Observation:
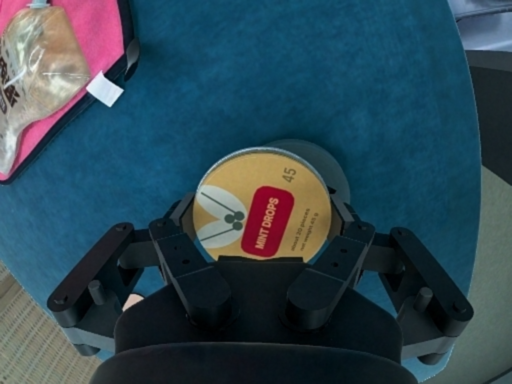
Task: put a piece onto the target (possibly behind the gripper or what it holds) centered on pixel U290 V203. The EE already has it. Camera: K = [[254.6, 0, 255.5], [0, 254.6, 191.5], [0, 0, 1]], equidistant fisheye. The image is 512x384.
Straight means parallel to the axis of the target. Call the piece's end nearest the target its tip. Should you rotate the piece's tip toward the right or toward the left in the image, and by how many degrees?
Toward the right, 4°
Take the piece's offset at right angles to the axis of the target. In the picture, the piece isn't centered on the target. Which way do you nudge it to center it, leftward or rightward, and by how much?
Rightward, 16 mm
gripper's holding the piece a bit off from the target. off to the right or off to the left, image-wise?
to the left
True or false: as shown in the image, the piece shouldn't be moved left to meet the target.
True
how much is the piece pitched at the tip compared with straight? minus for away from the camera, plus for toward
-7°
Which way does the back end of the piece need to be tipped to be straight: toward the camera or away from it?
The back end needs to be tipped away from the camera.
